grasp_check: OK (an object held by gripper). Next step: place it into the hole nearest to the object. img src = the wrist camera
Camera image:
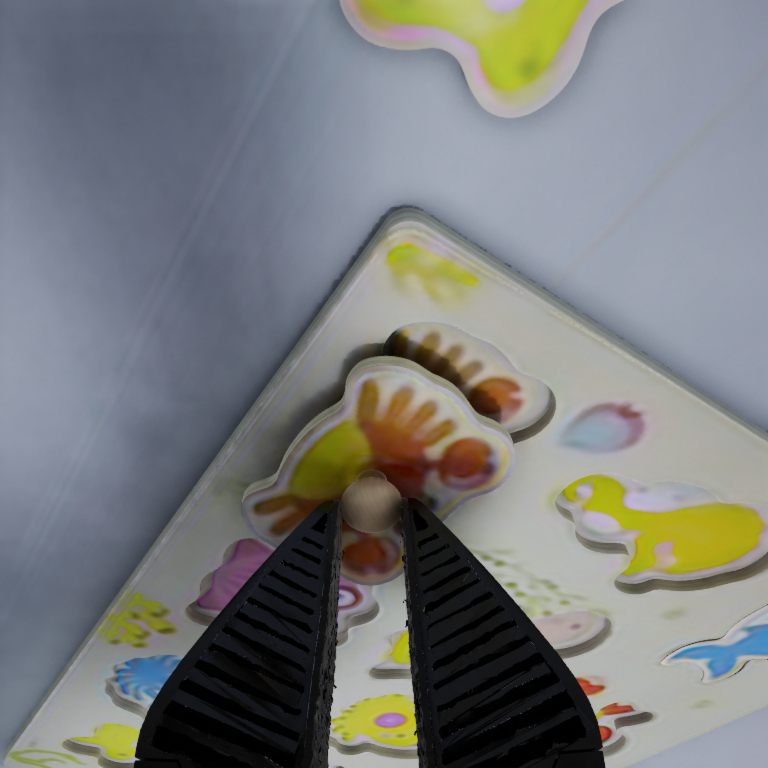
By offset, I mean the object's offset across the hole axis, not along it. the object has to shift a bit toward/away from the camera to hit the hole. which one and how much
toward, 4 mm
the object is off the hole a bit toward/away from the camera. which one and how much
away, 4 mm
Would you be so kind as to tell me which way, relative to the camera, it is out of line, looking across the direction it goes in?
Away from the camera
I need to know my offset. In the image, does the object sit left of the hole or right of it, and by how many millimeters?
Left of it, 10 mm
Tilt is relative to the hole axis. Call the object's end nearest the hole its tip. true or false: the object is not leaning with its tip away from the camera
false
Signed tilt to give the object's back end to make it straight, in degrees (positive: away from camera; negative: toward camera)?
+8°
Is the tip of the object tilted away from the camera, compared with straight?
Yes
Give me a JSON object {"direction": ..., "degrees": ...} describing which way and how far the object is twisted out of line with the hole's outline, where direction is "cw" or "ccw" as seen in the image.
{"direction": "cw", "degrees": 3}
